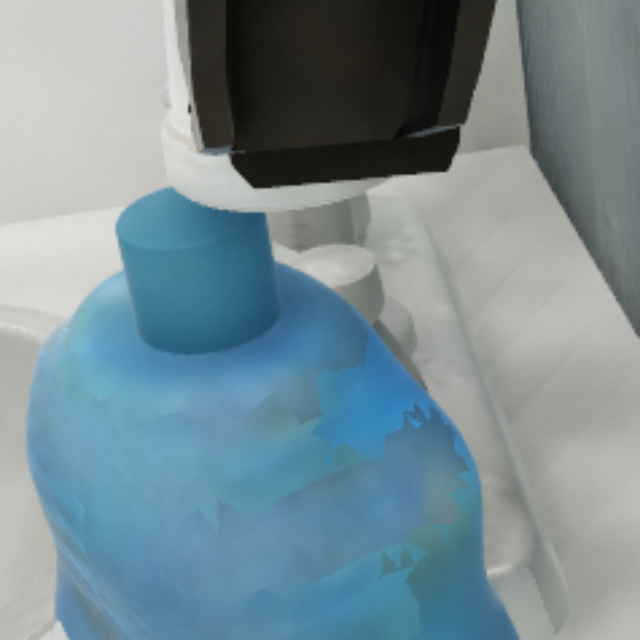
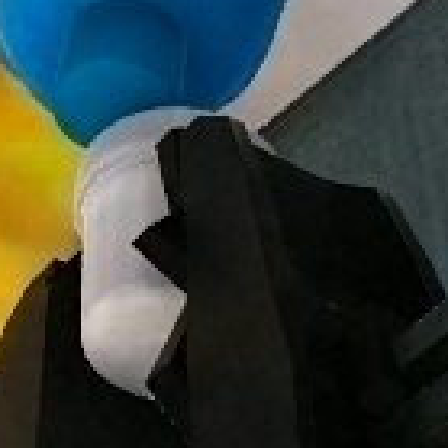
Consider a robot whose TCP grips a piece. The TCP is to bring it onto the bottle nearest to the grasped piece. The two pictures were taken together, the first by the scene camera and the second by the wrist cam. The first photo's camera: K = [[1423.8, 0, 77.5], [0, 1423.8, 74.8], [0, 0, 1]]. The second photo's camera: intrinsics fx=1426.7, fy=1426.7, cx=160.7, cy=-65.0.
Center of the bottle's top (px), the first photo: x=187, y=210
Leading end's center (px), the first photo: x=291, y=159
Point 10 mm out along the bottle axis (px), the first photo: x=170, y=120
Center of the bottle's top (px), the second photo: x=114, y=110
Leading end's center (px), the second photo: x=182, y=185
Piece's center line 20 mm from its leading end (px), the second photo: x=171, y=316
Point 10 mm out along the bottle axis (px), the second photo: x=105, y=169
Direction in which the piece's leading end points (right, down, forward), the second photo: [0.07, -0.55, 0.83]
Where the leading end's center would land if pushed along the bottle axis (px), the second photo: x=184, y=162
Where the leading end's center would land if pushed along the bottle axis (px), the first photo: x=297, y=195
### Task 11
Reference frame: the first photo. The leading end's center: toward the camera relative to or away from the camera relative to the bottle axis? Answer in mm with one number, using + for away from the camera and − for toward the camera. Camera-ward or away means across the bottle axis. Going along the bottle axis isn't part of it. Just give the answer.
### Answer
-0.9
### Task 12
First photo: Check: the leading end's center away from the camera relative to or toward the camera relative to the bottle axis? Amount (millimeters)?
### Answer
Toward, 0.9 mm
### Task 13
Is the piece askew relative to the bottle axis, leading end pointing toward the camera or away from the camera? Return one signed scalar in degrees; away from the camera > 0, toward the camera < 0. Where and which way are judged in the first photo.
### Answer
-1
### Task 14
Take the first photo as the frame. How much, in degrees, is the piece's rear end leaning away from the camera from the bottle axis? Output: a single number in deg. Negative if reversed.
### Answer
+1
